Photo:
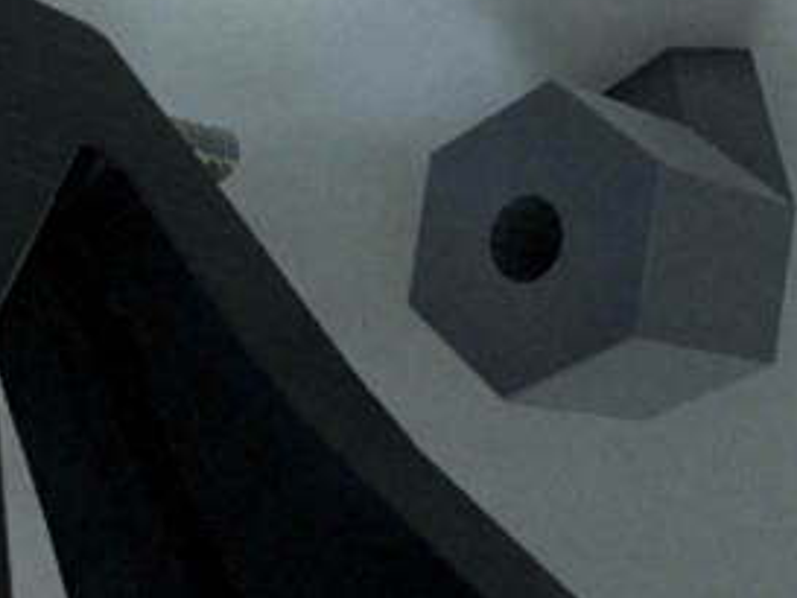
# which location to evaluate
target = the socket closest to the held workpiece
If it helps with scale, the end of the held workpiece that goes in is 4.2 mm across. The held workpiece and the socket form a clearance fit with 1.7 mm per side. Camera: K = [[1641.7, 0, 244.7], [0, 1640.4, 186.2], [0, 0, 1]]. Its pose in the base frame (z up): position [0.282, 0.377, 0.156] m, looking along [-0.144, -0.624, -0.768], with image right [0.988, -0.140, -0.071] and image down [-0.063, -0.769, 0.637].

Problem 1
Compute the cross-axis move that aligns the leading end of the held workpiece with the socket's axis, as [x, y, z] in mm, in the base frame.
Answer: [5.7, 1.4, 5.3]
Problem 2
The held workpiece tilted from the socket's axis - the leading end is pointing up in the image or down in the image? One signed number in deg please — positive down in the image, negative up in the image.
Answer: -1
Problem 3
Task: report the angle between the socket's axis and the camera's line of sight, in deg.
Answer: 37°
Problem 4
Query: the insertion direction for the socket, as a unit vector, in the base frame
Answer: [0.60, -0.65, -0.47]
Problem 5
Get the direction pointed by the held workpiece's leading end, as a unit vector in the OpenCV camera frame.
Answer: [0.71, 0.15, 0.68]
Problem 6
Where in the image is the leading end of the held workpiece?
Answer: (229, 157)
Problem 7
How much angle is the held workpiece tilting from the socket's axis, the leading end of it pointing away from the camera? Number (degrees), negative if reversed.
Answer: 0
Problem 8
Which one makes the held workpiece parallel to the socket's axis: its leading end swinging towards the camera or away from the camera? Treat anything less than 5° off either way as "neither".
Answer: neither
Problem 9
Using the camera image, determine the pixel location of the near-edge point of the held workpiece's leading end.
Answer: (247, 162)
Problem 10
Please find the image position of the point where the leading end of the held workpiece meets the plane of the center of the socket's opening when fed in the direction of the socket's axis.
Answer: (456, 214)
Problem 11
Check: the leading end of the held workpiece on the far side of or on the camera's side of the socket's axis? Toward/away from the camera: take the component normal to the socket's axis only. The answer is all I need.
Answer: far side
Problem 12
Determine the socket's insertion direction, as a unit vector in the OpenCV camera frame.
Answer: [0.71, 0.17, 0.68]
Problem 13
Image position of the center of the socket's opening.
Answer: (525, 238)
